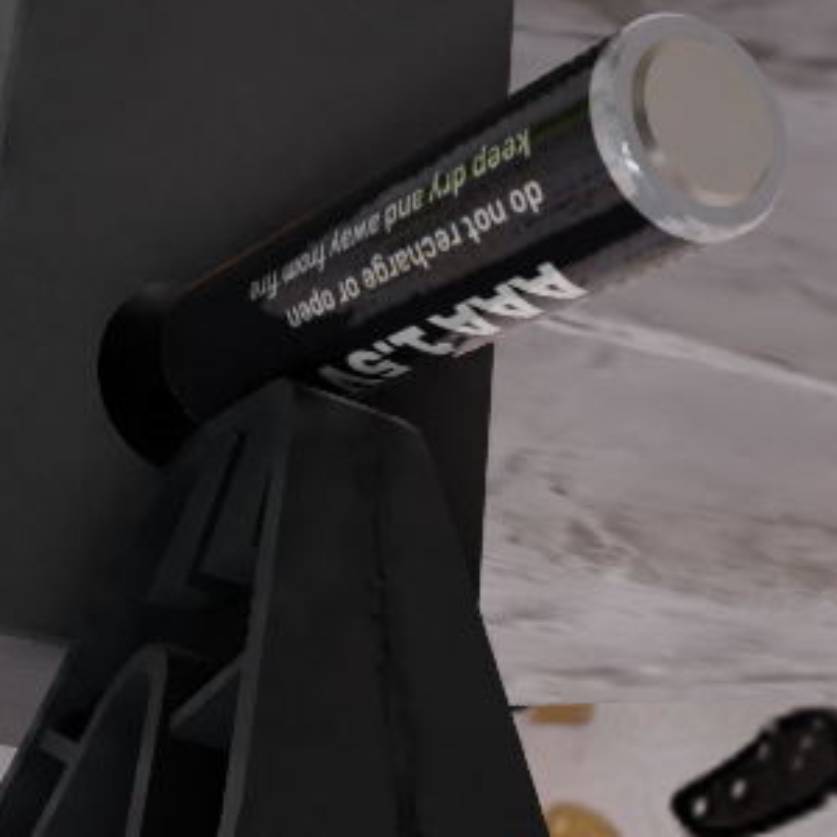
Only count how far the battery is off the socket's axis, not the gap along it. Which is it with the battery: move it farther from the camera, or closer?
Move it closer to the camera, 1.6 mm.

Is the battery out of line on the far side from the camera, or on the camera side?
On the far side from the camera, 1.6 mm.

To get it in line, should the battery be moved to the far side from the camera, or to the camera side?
To the camera side, 1.6 mm.
